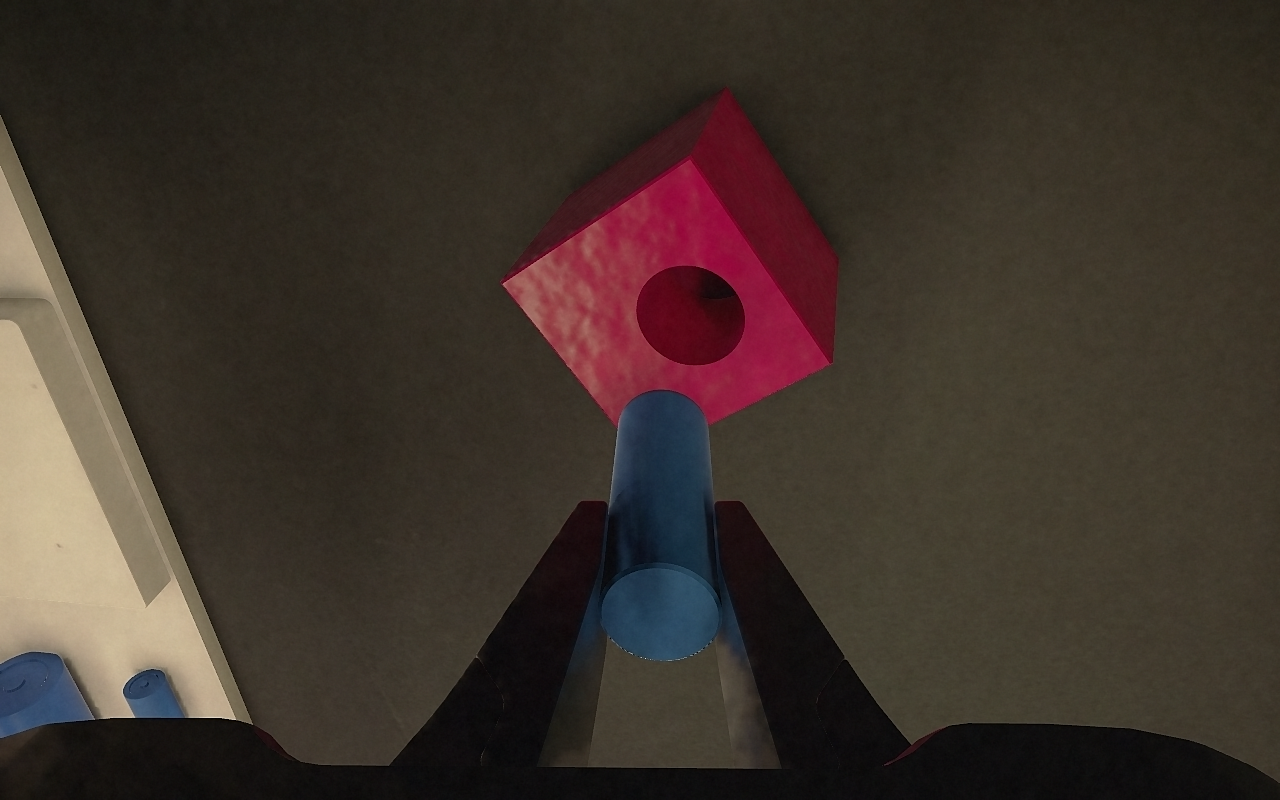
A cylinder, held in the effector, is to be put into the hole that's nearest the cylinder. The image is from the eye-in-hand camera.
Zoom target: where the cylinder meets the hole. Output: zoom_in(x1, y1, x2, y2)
zoom_in(350, 150, 850, 650)
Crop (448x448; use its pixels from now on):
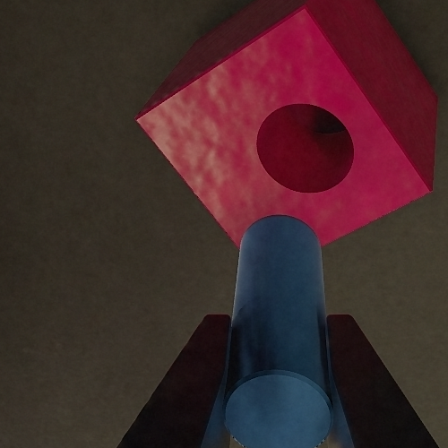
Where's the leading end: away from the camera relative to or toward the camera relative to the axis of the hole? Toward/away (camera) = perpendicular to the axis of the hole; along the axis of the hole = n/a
away
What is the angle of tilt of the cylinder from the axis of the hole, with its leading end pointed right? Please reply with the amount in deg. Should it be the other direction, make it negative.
-8
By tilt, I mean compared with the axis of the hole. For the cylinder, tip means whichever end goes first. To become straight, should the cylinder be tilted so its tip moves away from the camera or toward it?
It should be tilted so its tip moves toward the camera.
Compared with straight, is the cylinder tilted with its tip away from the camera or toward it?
It's tilted with its tip away from the camera.
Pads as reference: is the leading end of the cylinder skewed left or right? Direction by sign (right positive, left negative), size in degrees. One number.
+1
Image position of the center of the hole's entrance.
(304, 149)
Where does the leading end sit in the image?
(280, 250)
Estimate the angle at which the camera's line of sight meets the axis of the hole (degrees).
28
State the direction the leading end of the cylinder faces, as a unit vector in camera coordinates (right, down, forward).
[0.03, -0.45, 0.89]
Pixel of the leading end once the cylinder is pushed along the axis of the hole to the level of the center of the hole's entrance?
(296, 201)
